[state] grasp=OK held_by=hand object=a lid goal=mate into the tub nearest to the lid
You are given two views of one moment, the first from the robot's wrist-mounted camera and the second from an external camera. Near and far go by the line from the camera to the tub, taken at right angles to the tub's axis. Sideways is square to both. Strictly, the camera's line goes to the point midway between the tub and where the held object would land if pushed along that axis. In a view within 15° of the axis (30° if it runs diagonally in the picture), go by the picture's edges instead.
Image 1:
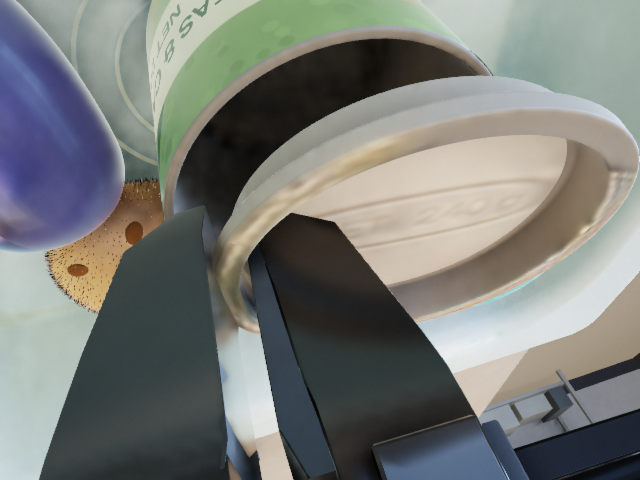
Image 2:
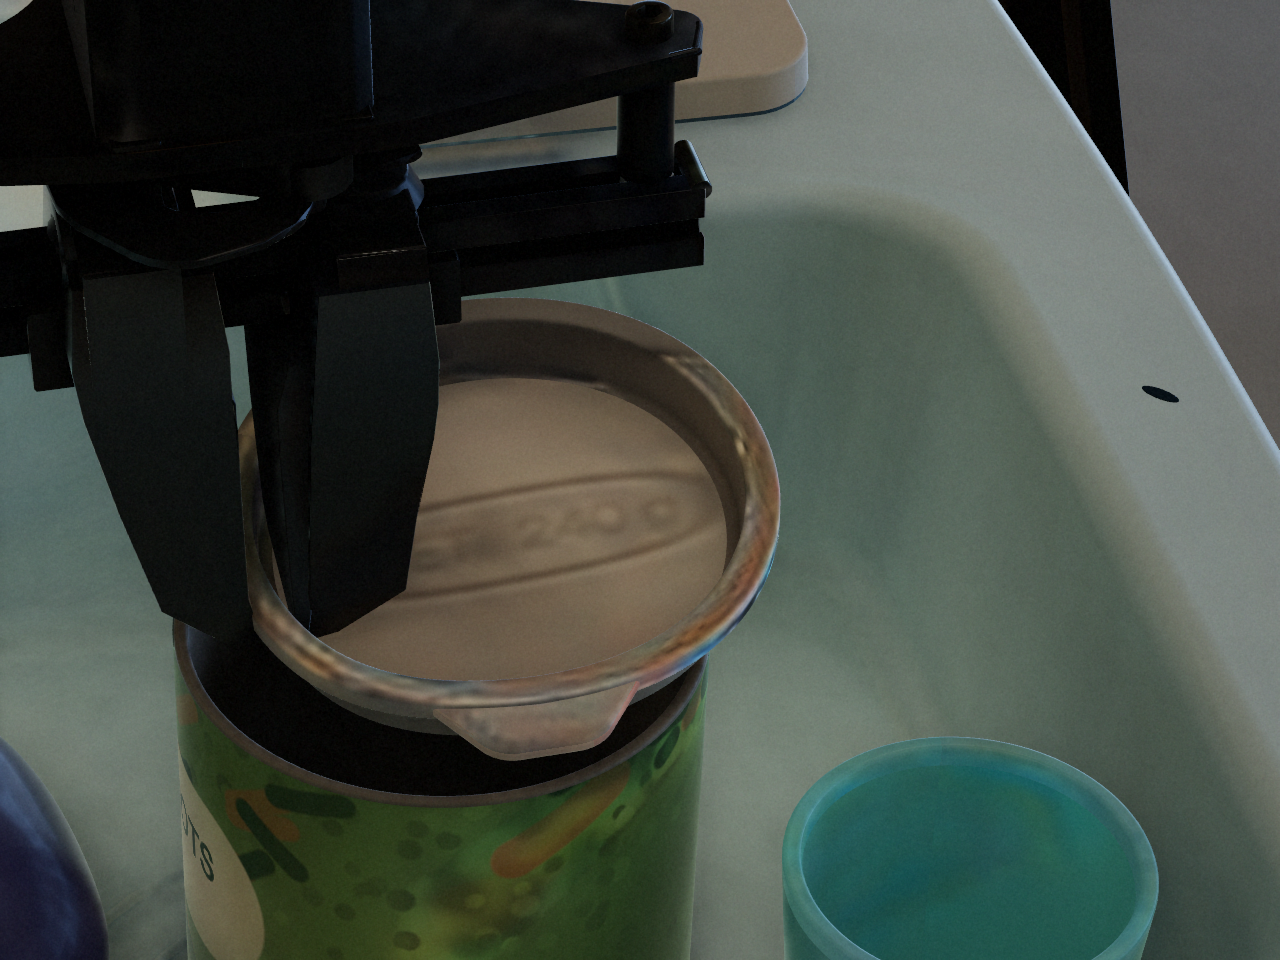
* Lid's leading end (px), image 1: x=399, y=213
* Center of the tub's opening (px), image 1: x=345, y=200
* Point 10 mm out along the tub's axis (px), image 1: x=364, y=241
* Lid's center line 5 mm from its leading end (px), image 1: x=409, y=238
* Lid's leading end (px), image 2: x=500, y=552
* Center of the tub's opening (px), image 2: x=442, y=621
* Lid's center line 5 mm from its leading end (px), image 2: x=499, y=524
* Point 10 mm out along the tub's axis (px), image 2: x=444, y=554
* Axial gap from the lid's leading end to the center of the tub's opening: 7.7 mm
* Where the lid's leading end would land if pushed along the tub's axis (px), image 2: x=499, y=603
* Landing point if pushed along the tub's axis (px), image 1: x=382, y=184

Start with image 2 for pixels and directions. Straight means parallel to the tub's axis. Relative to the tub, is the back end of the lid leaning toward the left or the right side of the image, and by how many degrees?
Toward the left side, 3 degrees

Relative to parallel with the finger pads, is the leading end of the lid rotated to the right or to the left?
Right

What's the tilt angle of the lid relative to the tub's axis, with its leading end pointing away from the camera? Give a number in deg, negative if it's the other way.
+10

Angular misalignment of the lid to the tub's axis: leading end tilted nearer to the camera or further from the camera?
Further

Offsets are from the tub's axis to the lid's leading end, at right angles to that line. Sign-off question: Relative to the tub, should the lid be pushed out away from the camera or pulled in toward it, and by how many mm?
In toward the camera, 3.5 mm

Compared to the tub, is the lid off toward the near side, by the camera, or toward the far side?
Toward the far side, 3.5 mm.

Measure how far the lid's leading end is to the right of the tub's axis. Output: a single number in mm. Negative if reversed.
+6.5
